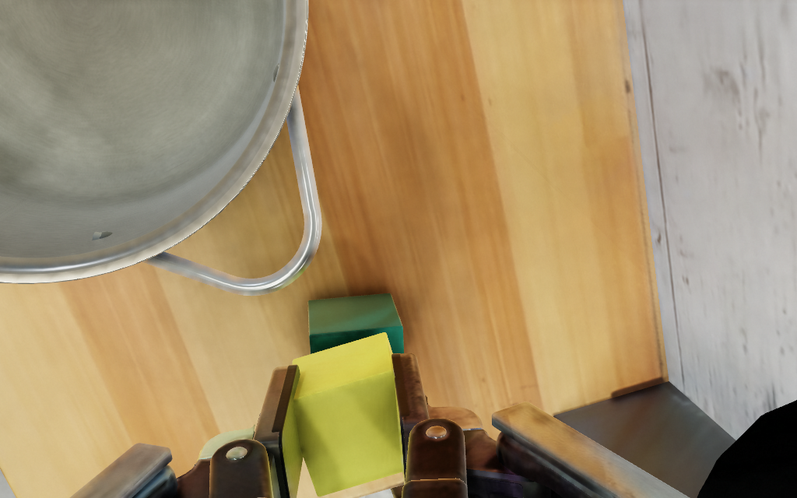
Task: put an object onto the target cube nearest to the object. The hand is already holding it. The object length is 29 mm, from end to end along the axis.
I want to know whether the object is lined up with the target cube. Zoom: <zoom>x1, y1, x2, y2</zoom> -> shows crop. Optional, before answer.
<zoom>250, 250, 480, 480</zoom>
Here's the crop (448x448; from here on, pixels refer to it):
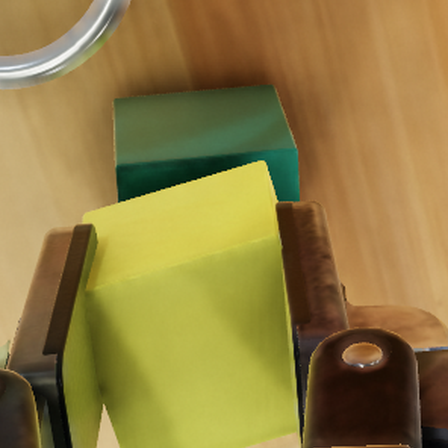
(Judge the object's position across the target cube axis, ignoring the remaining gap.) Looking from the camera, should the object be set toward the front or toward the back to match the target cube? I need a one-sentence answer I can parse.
It should be set toward the back.
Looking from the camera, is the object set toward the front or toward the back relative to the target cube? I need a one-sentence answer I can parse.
It is set toward the front.
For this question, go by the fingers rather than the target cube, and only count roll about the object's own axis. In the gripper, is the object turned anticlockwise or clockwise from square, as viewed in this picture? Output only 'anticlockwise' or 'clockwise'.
anticlockwise
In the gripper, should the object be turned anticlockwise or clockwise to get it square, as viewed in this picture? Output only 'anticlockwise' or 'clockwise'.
clockwise
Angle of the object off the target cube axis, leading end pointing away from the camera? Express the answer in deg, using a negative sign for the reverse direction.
6
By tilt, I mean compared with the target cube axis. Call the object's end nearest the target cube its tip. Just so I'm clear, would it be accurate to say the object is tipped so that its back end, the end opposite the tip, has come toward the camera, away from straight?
Yes
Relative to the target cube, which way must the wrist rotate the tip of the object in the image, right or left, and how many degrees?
Left, 3 degrees
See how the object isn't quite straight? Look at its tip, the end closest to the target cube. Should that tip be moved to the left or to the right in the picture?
Left
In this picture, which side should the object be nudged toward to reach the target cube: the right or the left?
It should be nudged toward the right.
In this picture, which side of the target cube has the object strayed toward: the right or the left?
It has strayed toward the left.
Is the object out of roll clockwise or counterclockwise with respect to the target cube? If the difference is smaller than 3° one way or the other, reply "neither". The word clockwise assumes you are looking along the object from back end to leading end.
Counterclockwise
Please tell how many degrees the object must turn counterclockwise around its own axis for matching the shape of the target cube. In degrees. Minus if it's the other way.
-13
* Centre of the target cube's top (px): [212, 239]
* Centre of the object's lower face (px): [200, 268]
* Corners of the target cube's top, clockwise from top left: [113, 165], [299, 147], [305, 308], [128, 328]
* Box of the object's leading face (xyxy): [82, 157, 315, 375]
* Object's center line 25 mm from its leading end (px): [202, 346]
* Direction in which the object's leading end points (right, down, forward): [-0.08, -0.22, 0.97]
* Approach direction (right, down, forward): [-0.14, -0.31, 0.94]
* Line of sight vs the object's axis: 24°
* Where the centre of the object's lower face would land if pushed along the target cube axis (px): [196, 237]
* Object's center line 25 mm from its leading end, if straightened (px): [215, 360]
